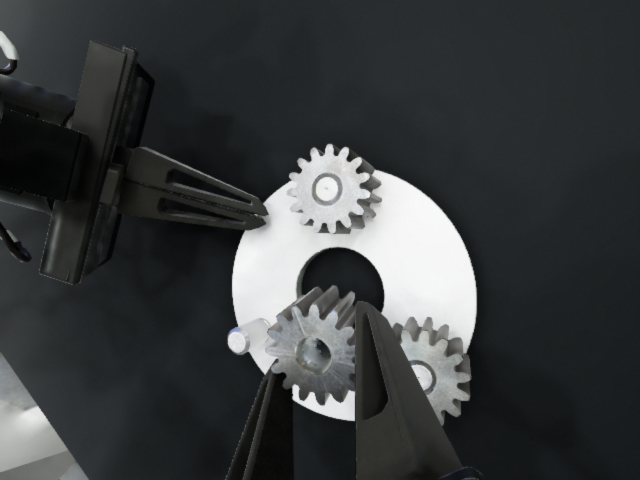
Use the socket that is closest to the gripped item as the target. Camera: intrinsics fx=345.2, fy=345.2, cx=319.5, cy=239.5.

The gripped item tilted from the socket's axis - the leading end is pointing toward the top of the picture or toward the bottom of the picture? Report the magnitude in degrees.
8° up

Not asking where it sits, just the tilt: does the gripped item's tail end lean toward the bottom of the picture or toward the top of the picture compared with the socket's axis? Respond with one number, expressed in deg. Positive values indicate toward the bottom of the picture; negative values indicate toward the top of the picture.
+8

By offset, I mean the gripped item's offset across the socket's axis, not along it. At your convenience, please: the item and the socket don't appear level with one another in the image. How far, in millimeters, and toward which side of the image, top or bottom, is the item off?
Toward the bottom, 11.9 mm

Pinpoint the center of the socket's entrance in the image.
(337, 293)

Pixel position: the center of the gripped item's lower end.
(333, 329)

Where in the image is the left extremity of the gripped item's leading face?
(291, 325)

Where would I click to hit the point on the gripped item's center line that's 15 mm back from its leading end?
(322, 343)

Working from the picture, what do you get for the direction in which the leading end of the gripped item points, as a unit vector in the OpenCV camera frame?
[0.34, -0.15, 0.93]

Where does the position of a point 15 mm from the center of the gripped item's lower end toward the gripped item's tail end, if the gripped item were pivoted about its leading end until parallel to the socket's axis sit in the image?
(321, 338)

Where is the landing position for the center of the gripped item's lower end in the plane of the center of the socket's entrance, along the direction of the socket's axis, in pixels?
(349, 316)
